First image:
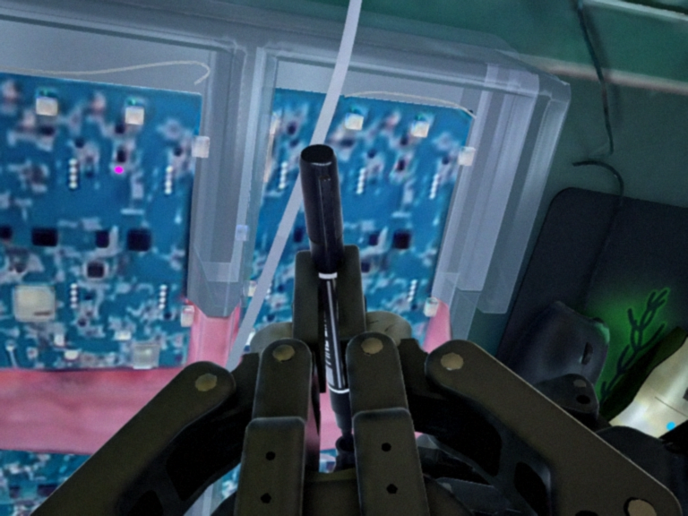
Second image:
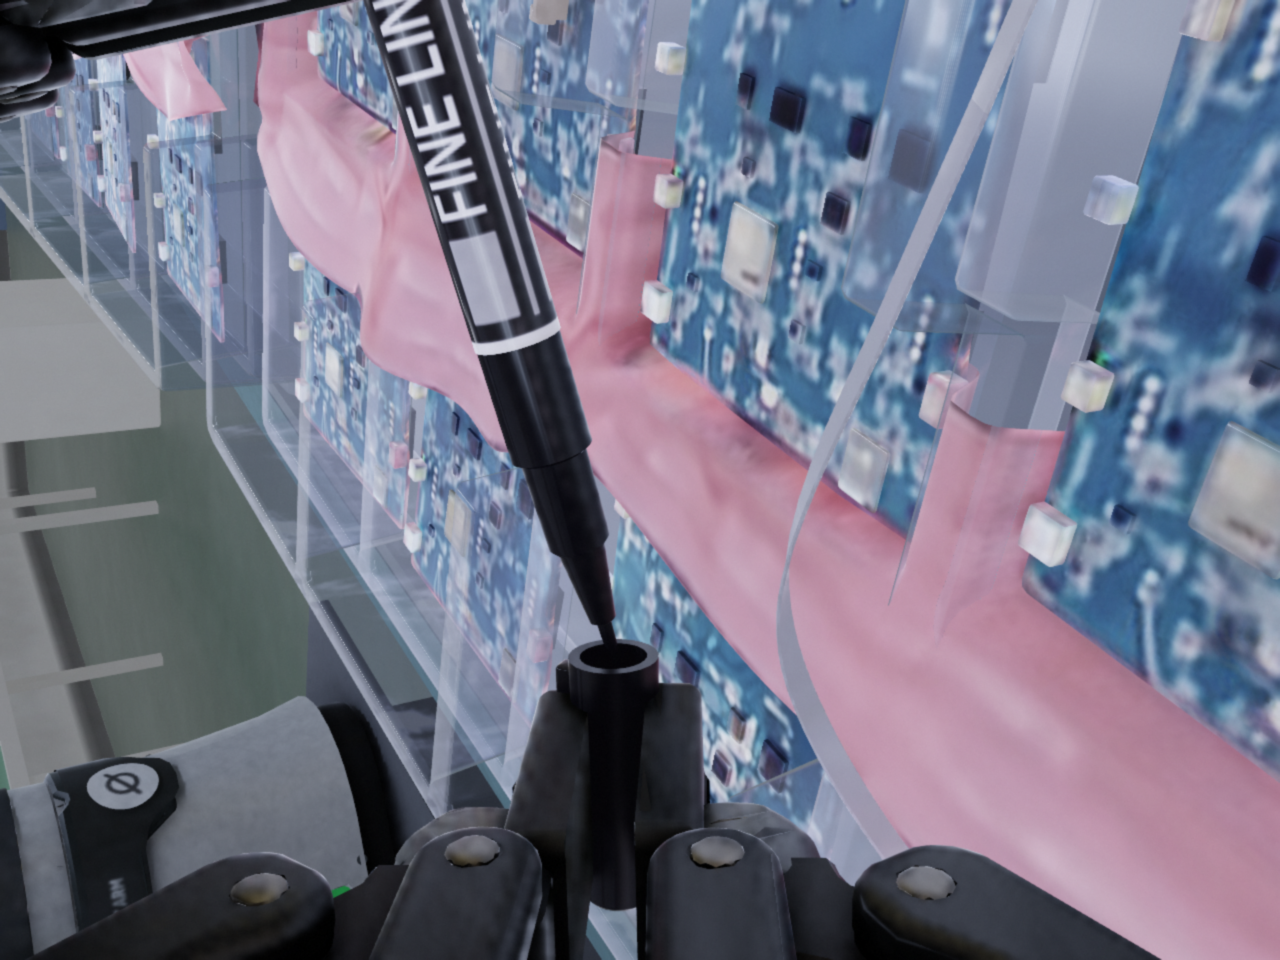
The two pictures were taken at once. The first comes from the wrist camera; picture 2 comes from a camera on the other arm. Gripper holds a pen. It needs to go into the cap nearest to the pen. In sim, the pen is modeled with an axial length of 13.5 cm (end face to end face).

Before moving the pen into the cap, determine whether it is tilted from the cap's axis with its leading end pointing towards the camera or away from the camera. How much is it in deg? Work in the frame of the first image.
Away, 14°

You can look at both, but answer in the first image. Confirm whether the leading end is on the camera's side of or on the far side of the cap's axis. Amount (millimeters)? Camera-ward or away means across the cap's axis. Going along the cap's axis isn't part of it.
0 mm
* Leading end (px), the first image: (347, 442)
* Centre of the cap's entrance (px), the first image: (349, 443)
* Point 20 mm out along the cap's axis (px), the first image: (345, 404)
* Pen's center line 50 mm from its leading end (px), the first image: (339, 363)
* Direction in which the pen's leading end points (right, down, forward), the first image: [0.06, 0.73, 0.68]
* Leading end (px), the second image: (612, 650)
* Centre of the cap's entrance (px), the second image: (613, 656)
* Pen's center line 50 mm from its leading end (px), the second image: (491, 251)
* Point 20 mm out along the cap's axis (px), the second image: (608, 497)
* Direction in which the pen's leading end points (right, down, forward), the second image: [0.26, 0.91, 0.34]
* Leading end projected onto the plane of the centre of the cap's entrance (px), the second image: (612, 655)
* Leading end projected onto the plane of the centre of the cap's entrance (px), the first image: (348, 443)
